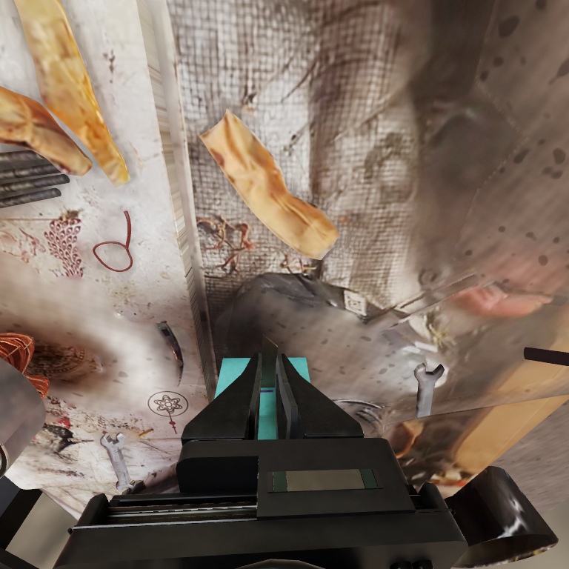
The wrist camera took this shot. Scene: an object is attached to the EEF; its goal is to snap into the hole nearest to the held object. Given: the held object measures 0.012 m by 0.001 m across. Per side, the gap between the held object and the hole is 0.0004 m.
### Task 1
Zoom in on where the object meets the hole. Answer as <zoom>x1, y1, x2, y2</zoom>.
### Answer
<zoom>210, 310, 310, 410</zoom>
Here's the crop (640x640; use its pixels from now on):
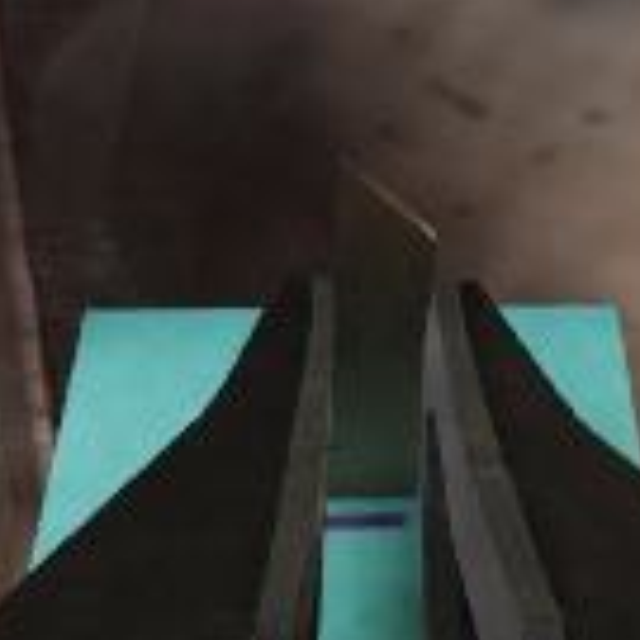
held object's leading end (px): (364, 495)
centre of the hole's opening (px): (349, 521)
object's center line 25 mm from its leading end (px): (370, 387)
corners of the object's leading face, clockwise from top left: (313, 492), (415, 491), (415, 499), (313, 500)
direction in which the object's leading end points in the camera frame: [-0.07, 0.75, 0.66]
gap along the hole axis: 1.2 mm
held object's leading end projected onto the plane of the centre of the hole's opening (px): (364, 502)
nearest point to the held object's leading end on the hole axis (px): (349, 515)

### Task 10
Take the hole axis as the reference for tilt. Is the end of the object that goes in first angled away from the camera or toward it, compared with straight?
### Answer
away

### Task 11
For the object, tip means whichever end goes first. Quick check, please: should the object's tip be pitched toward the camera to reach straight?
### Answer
Yes

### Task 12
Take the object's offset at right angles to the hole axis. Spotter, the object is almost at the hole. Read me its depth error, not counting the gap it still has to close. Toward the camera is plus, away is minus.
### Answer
-2.5 mm

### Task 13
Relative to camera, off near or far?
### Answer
Far

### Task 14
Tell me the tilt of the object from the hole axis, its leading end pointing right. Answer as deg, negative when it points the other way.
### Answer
-1.0
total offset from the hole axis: 3.1 mm
